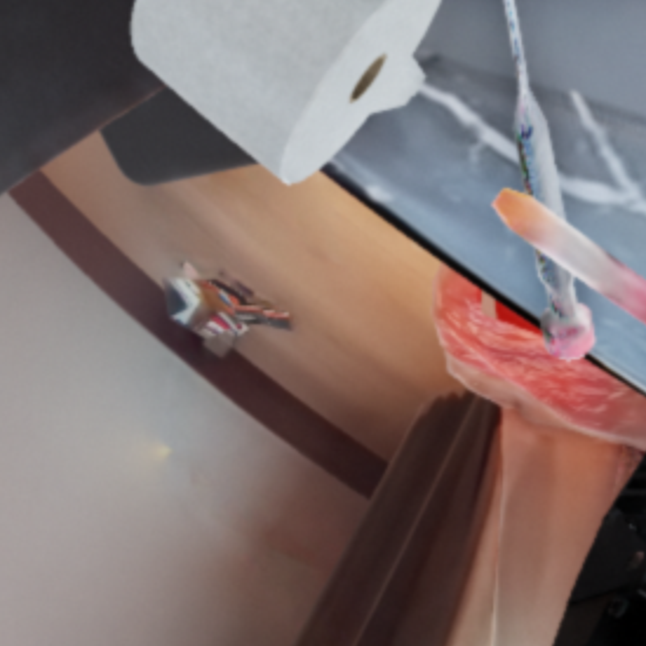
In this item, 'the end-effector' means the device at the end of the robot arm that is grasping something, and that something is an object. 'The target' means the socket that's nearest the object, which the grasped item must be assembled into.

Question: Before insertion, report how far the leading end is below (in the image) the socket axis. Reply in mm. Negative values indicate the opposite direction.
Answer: 3.5

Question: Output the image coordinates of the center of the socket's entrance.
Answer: (368, 78)

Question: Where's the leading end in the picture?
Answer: (498, 196)

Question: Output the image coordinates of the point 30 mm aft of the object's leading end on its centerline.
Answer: (622, 286)

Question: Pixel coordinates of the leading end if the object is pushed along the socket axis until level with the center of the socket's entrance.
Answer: (356, 91)

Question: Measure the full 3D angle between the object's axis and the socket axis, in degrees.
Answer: 1 deg
